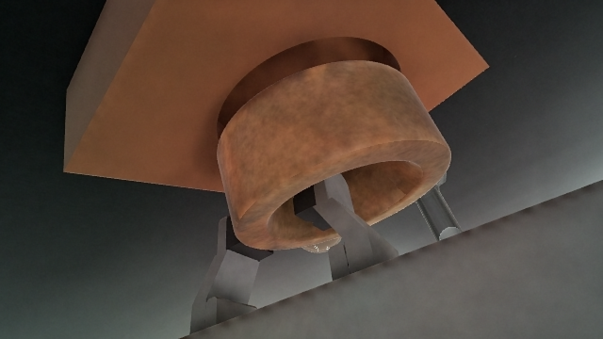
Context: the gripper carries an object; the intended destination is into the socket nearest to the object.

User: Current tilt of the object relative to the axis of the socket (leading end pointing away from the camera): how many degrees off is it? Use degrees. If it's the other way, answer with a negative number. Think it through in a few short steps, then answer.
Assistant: If it were straight, the object would be seen about 57° from end-on
It's seen about 59° from end-on
Its rear end leans 59 - 57 = 2° away from the camera, so its leading end points towards the camera
=> -2
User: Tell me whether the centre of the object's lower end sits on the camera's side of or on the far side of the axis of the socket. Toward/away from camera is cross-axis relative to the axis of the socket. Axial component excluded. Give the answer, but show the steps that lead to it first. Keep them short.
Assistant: Leading end at x=316, y=136, socket at x=312, y=118
Gap along the axis ≈ 11.8 mm
Pushed straight in, it lands at x=307, y=113
Its miss has a component of 6.3 px towards the camera
Scale that way ≈ 1.45 px/mm
Offset = 6.3 / 1.45 = 4.3 mm
=> camera's side
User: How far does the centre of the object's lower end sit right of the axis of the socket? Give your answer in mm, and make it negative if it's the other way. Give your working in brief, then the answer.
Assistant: Leading end at x=316, y=136, socket at x=312, y=118
Gap along the axis ≈ 11.8 mm
Pushed straight in, it lands at x=307, y=113
Its miss has a component of 3.1 px left
Scale that way ≈ 2.43 px/mm
Offset = 3.1 / 2.43 = 1.3 mm
=> -1.3
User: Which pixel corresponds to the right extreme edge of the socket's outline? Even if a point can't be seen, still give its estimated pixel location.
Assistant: x=402, y=79
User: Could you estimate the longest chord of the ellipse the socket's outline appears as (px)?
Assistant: 196
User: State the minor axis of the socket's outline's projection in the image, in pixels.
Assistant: 118
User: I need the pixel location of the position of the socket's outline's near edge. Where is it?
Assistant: x=284, y=50
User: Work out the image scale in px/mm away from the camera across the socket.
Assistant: 1.4
